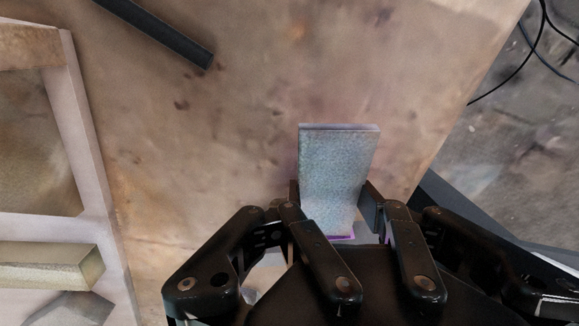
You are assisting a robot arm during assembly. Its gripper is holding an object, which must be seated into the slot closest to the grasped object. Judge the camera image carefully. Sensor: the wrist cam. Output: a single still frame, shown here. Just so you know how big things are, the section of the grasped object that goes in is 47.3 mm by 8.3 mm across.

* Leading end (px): (322, 231)
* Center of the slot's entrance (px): (322, 234)
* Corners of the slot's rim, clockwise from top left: (294, 230), (348, 226), (350, 238), (295, 242)
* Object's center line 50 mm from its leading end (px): (328, 194)
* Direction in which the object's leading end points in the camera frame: [0.00, 0.76, 0.65]
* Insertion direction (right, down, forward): [0.06, 0.62, 0.78]
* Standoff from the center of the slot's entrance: 6.0 mm
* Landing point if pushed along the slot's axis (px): (321, 234)
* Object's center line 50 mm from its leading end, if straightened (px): (326, 205)
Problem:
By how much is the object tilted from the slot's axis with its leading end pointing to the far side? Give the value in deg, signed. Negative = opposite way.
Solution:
-12
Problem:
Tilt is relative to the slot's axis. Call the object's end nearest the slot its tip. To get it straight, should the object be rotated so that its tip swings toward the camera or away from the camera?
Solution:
Away from the camera
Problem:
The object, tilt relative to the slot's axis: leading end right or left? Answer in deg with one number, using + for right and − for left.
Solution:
-1
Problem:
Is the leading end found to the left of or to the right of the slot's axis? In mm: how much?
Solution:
Left, 0.2 mm
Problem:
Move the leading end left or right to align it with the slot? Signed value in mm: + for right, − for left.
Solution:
0.2
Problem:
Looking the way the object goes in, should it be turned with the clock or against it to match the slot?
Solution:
Against it
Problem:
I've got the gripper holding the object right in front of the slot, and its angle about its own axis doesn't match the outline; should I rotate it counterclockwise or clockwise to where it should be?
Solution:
Rotate it 2° counterclockwise.
